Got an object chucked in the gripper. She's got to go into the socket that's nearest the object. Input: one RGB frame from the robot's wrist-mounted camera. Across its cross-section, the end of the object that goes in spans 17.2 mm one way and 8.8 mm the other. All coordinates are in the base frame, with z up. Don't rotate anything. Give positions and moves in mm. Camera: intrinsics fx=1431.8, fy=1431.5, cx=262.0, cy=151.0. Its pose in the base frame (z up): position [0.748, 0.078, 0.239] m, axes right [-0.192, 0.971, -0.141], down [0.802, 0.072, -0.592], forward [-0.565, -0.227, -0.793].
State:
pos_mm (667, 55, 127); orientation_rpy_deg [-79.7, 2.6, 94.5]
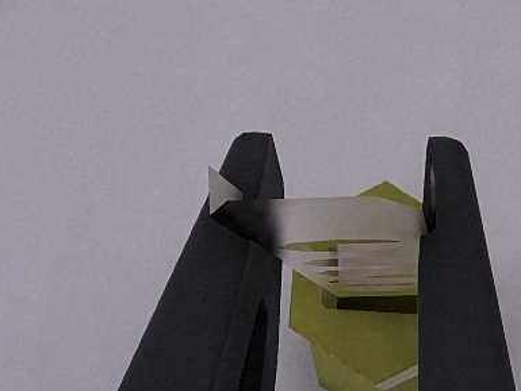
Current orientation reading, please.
[-79.7, 2.6, 94.5]
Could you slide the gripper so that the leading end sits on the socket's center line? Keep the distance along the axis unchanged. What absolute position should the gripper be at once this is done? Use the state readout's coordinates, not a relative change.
(668, 53, 127)
